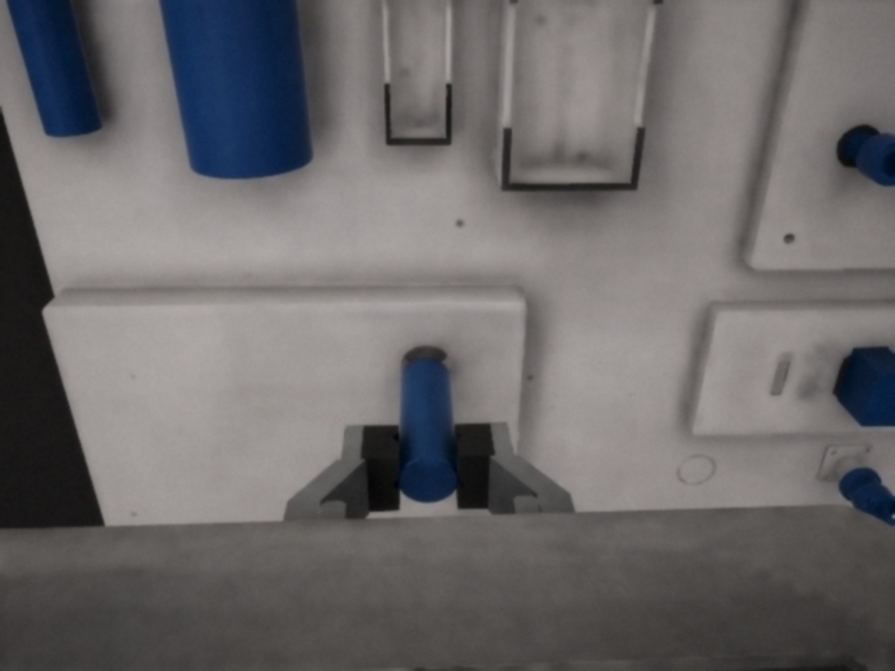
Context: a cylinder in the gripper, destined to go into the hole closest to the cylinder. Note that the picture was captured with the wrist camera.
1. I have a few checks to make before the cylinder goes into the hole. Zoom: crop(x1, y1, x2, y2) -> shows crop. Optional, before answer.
crop(310, 300, 530, 520)
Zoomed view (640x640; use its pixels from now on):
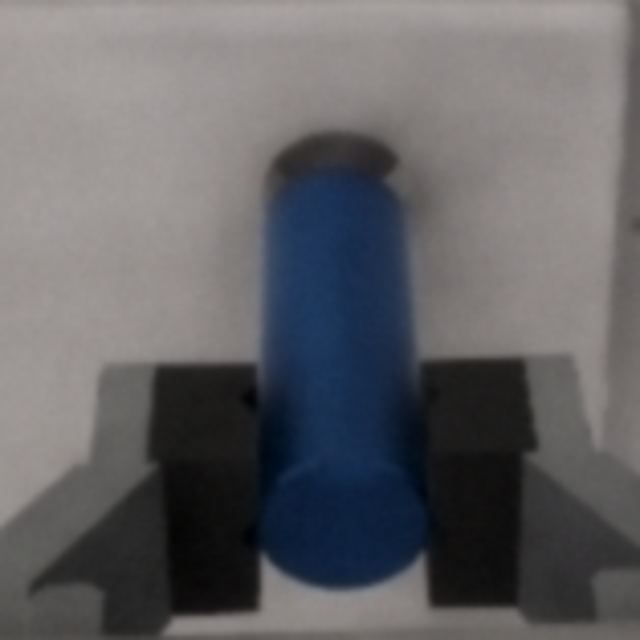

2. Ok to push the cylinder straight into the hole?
Yes. It's lined up and straight, so slide it straight in.

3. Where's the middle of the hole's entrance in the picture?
(336, 196)

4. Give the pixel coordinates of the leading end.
(335, 225)

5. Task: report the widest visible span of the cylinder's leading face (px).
145

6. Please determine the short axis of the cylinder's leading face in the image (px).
121

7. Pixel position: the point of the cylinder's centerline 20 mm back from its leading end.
(338, 333)

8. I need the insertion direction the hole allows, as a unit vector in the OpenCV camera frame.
[-0.04, -0.49, 0.87]

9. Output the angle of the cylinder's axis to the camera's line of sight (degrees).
33.6

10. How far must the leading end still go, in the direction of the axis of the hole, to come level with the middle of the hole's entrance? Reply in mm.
6.3 mm

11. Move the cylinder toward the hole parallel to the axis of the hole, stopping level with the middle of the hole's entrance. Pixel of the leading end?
(334, 195)
